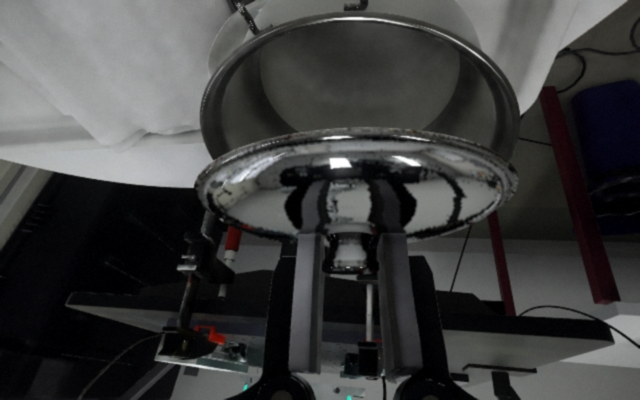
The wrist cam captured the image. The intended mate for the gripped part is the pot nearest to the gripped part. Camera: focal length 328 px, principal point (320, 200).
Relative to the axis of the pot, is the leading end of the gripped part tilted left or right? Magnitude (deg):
5° left

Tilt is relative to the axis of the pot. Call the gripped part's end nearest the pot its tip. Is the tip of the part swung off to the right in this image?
No.

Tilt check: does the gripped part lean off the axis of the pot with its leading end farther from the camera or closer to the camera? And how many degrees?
12° closer

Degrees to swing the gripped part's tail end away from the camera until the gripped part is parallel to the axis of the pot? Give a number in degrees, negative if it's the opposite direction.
-12

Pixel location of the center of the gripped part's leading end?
(351, 197)

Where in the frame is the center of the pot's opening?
(350, 161)

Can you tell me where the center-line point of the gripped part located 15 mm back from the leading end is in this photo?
(352, 243)

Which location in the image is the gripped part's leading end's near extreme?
(362, 118)

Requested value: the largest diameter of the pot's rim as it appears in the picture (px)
304

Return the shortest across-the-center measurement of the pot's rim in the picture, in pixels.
200

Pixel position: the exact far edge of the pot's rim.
(346, 224)

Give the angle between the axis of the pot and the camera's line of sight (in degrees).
52

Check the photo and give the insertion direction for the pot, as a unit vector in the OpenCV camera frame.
[0.11, -0.86, 0.51]

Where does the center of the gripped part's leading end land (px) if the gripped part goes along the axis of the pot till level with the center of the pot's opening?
(353, 161)

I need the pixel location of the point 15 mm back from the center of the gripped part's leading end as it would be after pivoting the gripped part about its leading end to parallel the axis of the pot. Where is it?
(348, 240)
